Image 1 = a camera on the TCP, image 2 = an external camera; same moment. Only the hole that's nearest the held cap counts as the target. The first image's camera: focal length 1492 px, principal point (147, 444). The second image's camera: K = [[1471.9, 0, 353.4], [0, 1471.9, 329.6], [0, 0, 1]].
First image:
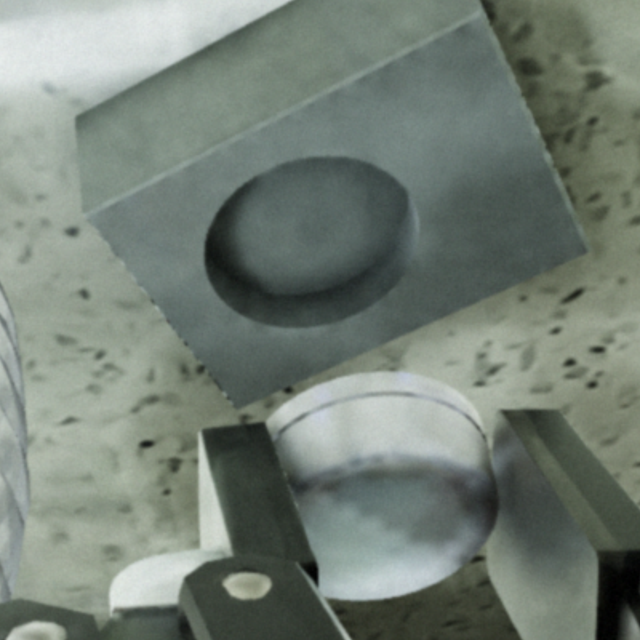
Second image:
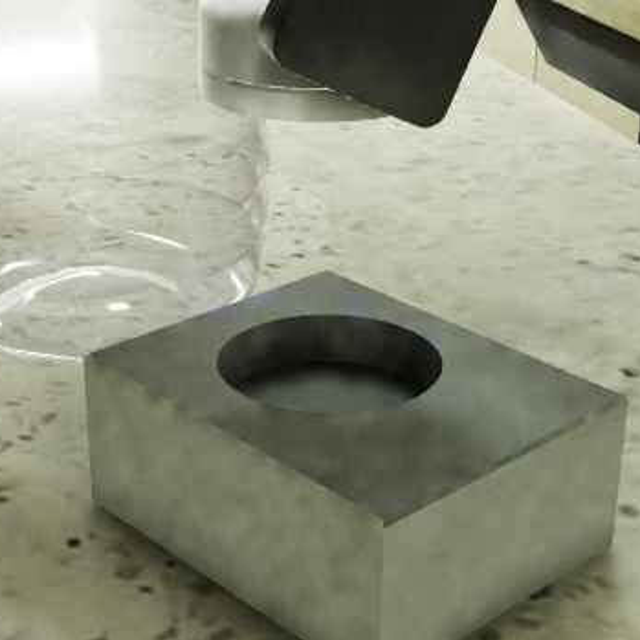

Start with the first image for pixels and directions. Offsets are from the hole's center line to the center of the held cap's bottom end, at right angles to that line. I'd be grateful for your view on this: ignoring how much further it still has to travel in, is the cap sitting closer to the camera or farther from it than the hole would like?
farther

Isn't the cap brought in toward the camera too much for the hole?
No
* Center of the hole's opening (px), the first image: (311, 246)
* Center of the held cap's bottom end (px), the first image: (364, 454)
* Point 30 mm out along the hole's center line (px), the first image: (350, 407)
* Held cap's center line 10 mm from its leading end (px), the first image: (379, 520)
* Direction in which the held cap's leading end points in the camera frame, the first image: [-0.08, -0.73, 0.68]
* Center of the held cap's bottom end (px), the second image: (319, 92)
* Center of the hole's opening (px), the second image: (329, 360)
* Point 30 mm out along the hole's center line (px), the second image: (333, 137)
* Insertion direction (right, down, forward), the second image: [-0.02, 0.91, 0.42]
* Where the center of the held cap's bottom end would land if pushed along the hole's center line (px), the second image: (316, 364)
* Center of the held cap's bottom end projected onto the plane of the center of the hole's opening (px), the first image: (315, 257)

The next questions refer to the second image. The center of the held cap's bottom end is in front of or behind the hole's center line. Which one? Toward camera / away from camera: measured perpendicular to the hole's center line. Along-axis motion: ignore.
In front
